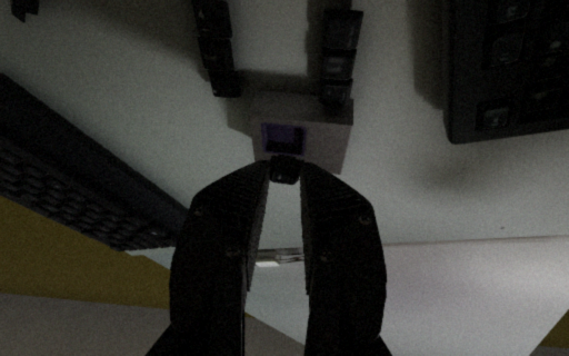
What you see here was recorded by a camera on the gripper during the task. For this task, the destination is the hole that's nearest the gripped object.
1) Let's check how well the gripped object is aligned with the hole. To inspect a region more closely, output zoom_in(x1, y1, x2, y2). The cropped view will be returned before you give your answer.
zoom_in(230, 90, 360, 220)
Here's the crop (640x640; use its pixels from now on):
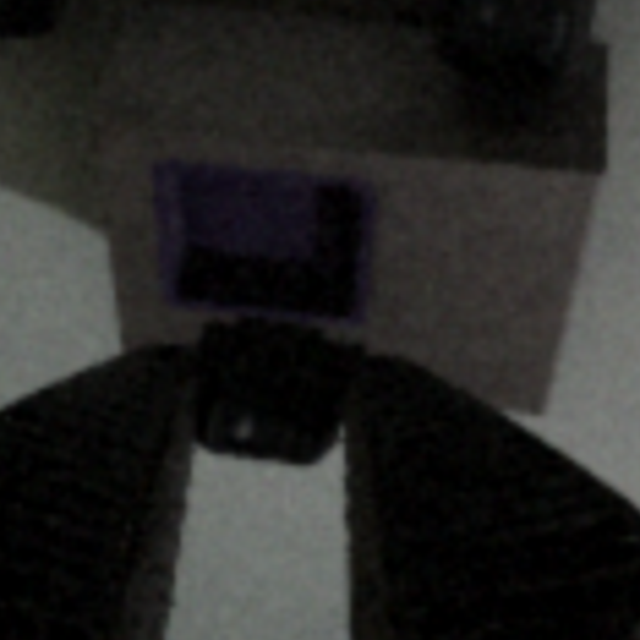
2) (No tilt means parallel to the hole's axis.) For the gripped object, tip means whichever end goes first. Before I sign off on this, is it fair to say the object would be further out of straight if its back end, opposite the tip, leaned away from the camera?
No
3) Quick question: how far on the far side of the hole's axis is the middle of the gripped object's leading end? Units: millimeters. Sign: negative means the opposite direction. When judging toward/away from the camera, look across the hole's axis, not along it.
-7.8
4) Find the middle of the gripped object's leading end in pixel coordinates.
(273, 352)
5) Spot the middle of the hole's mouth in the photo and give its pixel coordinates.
(263, 247)
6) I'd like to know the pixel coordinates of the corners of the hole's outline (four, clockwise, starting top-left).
(164, 169), (362, 189), (354, 318), (175, 299)
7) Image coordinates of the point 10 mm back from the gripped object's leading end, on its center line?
(270, 419)
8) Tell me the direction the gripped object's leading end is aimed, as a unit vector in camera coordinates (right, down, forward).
[0.03, -0.77, 0.64]
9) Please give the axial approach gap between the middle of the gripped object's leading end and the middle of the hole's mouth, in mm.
22.3
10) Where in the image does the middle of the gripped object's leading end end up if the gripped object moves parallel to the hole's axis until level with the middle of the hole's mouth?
(298, 209)
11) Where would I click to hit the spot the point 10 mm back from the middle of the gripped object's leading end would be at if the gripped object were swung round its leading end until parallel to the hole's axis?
(260, 423)
